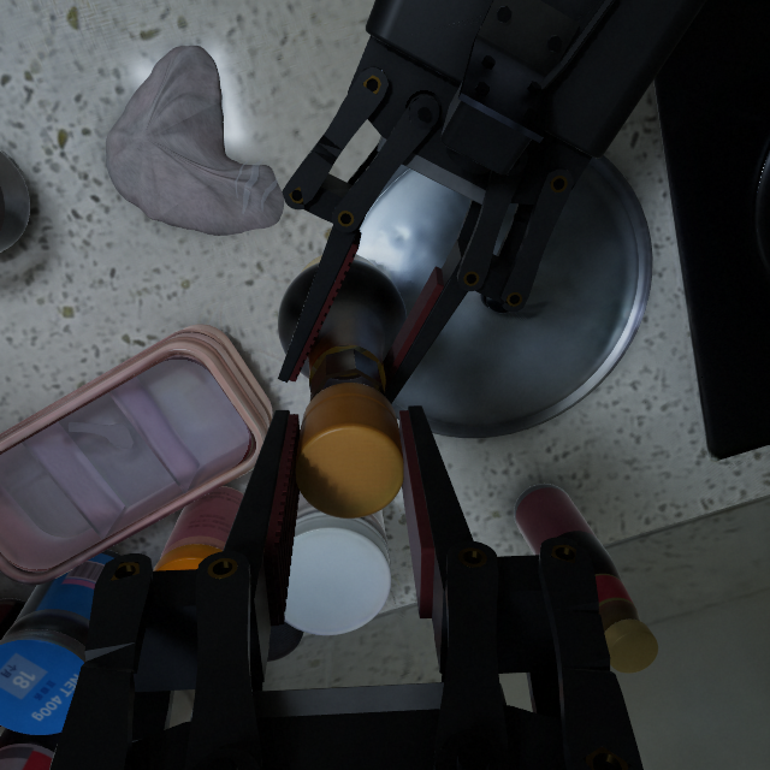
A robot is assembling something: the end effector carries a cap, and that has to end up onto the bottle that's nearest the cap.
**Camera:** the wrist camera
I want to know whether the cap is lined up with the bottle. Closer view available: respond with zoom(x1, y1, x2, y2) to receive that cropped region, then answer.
zoom(260, 350, 410, 500)
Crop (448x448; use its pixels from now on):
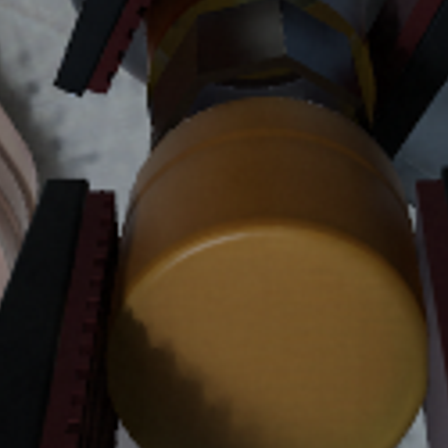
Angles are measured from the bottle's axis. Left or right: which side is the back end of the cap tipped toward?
Left
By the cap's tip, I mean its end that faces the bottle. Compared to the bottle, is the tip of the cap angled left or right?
Right.
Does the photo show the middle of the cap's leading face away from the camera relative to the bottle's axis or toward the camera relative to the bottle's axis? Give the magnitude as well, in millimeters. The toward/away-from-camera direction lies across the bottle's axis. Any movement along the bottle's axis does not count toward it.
Away, 4.1 mm
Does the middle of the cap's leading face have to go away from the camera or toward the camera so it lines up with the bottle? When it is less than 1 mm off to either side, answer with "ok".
Toward
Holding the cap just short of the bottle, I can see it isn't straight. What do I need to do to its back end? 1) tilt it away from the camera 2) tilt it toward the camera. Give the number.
2
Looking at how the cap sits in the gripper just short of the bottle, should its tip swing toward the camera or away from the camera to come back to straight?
Its tip should swing 6° away from the camera.
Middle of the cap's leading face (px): (268, 223)
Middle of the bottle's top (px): (266, 168)
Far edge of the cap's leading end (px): (277, 343)
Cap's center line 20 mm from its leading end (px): (268, 310)
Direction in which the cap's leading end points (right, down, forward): [-0.05, -0.41, 0.91]
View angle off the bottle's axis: 20 deg
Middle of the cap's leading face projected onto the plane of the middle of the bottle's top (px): (266, 200)
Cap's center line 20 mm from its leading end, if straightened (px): (272, 291)
